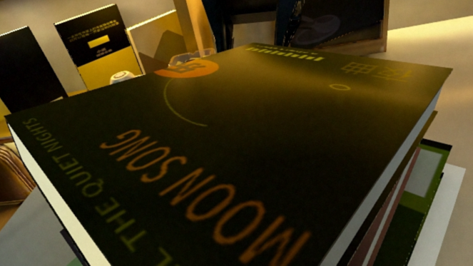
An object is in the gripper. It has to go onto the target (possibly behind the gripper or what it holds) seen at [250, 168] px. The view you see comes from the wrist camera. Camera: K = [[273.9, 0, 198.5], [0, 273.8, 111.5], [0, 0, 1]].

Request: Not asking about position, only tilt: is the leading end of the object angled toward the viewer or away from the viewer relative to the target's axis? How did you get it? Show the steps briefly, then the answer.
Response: Leading end at [247, 137]
30 mm back along its center line: [249, 91]
If it were straight, that would be at [240, 95]
The difference has a component of 3.1 px away from the viewer
At about 0.87 px/mm, that's 3.1 / 0.87 = 3.6 mm
Its tail end leans asin(3.6 / 30) = 7° that way, so its leading end points toward the viewer
Final answer: Toward
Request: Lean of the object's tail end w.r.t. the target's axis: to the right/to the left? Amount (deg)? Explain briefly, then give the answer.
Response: Leading end at [247, 137]
30 mm back along its center line: [249, 91]
If it were straight, that would be at [240, 95]
The difference has a component of 9.7 px to the right
At about 1.79 px/mm, that's 9.7 / 1.79 = 5.4 mm
Its tail end leans asin(5.4 / 30) = 10° that way, so its leading end points to the left
Final answer: 10 degrees right
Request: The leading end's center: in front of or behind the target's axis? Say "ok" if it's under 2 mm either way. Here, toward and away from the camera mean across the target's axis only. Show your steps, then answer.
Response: Leading end at [247, 137], target at [250, 168]
Gap along the axis ≈ 27.2 mm
Pushed straight on, it lands at [253, 168]
Its miss has a component of 0.2 px toward the viewer
Scale that way ≈ 1.08 px/mm
Offset = 0.2 / 1.08 = 0.2 mm
Final answer: ok
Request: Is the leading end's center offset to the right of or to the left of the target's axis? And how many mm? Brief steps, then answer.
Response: Leading end at [247, 137], target at [250, 168]
Gap along the axis ≈ 27.2 mm
Pushed straight on, it lands at [253, 168]
Its miss has a component of 3.2 px to the right
Scale that way ≈ 1.51 px/mm
Offset = 3.2 / 1.51 = 2.1 mm
Final answer: 2.1 mm right
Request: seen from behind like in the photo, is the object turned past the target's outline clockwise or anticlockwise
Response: clockwise
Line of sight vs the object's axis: 59 degrees
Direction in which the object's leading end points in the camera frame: [0.05, 0.90, 0.43]
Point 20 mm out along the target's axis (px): [246, 146]
